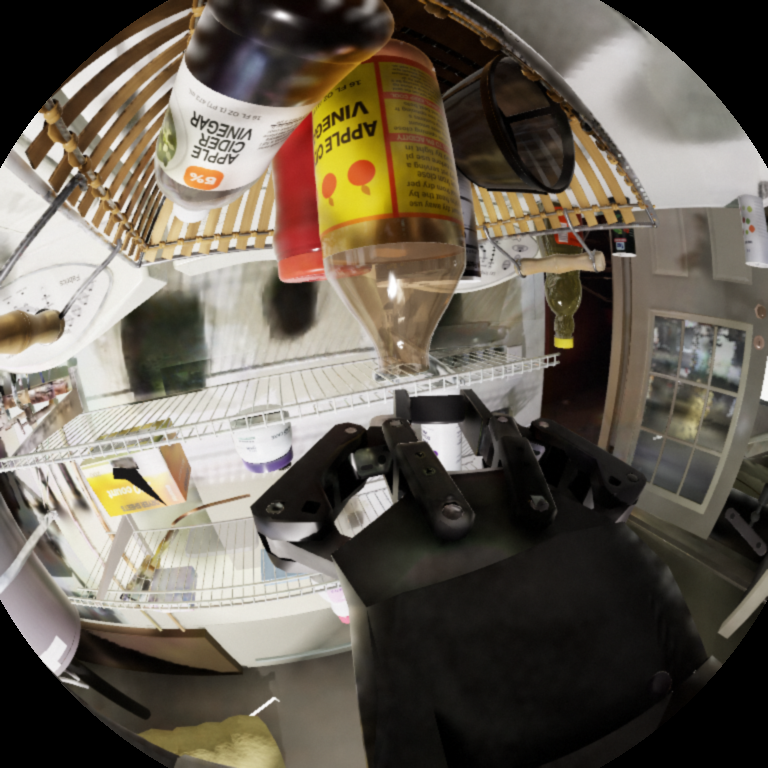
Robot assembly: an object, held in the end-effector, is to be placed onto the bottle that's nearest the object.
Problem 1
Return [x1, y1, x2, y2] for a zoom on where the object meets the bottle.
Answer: [360, 270, 560, 470]
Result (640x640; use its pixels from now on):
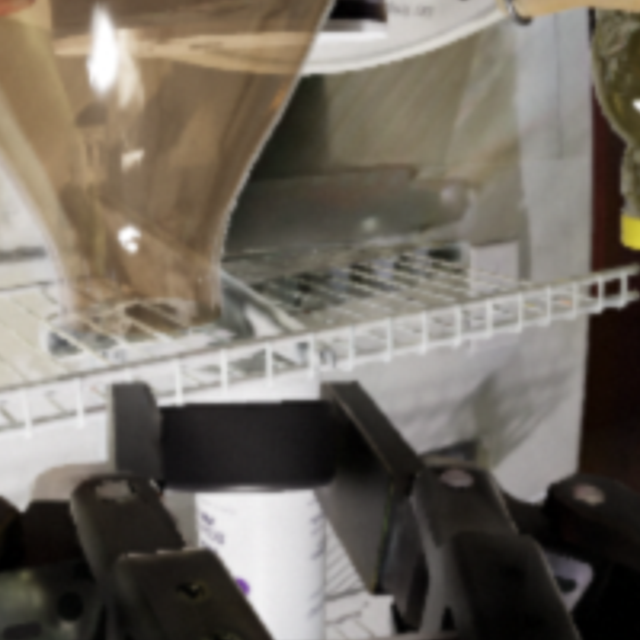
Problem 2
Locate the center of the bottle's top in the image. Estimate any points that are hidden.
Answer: (141, 314)
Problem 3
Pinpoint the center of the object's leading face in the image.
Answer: (244, 403)
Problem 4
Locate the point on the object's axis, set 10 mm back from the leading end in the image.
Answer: (245, 464)
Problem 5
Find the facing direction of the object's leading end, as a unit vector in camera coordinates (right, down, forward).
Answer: [-0.02, -1.00, 0.07]
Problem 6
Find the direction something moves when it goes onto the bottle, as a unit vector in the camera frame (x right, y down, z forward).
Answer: [-0.08, -0.96, -0.28]
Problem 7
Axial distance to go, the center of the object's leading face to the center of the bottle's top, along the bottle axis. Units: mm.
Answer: 16.3 mm
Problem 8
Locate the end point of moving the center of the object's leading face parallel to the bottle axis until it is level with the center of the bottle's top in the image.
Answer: (241, 307)
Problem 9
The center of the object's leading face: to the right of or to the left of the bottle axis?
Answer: Right
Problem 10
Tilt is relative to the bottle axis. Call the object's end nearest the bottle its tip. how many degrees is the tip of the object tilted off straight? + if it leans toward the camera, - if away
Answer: -21°
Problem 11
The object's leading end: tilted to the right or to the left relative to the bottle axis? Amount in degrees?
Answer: Right, 1°
